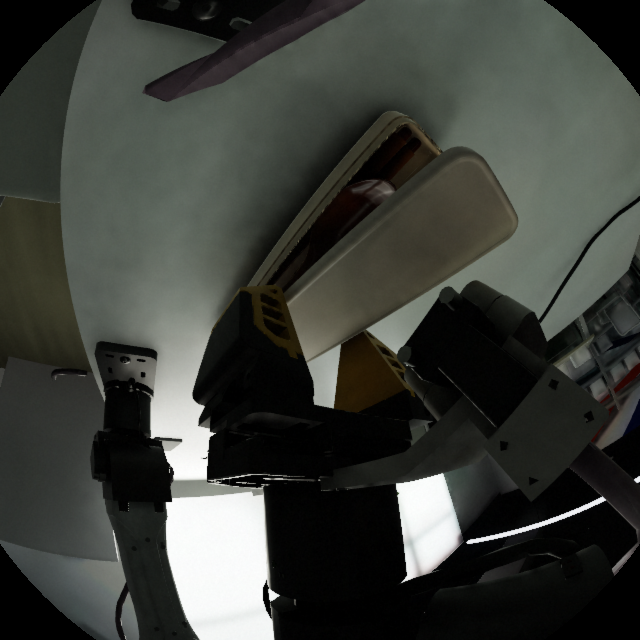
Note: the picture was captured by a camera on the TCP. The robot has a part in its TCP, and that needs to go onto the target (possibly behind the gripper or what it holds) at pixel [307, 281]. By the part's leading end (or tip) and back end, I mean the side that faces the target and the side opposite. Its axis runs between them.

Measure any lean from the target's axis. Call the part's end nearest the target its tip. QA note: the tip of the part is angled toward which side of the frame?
Right

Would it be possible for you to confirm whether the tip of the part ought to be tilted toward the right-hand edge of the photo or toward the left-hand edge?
It ought to be tilted toward the left-hand edge.

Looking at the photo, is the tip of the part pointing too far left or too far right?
It's pointing too far right.

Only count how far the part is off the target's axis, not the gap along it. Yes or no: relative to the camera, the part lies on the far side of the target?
No

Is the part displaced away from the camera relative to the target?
No
